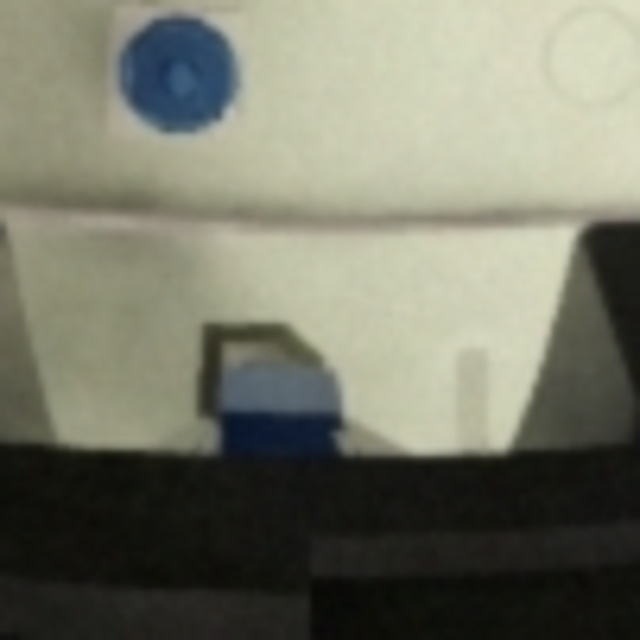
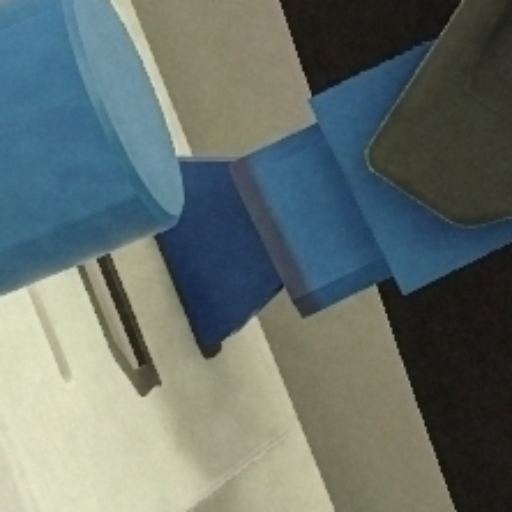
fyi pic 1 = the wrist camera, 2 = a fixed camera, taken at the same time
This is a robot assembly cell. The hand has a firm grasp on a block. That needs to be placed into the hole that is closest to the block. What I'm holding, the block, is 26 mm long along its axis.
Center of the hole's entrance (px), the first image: (260, 410)
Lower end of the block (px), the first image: (275, 426)
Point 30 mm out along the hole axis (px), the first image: (281, 473)
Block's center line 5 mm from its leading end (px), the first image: (275, 440)
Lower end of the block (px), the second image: (267, 241)
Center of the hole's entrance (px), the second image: (103, 283)
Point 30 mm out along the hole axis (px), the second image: (379, 172)
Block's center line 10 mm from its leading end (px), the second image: (357, 197)
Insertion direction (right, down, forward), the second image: [-0.90, 0.37, 0.24]
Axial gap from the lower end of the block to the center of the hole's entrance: 17.1 mm
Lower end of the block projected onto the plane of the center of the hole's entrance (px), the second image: (110, 303)
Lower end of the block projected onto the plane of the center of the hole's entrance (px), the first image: (264, 394)
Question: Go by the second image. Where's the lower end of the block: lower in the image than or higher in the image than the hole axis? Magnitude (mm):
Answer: Lower, 2.2 mm
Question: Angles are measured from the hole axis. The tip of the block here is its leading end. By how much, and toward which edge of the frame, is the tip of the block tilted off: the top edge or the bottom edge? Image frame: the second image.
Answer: 4° toward the bottom edge
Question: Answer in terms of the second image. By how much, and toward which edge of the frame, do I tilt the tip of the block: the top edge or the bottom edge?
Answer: 4° toward the top edge
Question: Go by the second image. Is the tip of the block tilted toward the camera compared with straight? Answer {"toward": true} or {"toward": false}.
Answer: {"toward": true}
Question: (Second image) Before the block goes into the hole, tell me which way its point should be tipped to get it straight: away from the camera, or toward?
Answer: Away
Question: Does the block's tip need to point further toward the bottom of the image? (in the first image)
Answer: Yes
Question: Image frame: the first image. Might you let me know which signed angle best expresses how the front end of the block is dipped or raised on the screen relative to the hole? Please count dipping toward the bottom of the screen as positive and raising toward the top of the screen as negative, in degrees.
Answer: -4°
